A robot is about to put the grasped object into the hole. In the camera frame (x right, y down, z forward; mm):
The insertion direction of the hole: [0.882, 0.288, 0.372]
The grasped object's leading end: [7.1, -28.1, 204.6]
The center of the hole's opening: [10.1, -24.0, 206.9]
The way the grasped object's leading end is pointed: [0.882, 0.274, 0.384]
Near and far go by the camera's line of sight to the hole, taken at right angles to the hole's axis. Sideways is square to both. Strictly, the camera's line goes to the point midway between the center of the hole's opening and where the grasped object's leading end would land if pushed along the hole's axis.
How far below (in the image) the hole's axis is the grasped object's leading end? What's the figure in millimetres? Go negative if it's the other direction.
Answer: -3.1

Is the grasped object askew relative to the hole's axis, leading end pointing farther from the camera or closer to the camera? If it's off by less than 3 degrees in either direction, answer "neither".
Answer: neither

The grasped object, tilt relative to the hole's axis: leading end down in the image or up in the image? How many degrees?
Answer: up, 1 degree
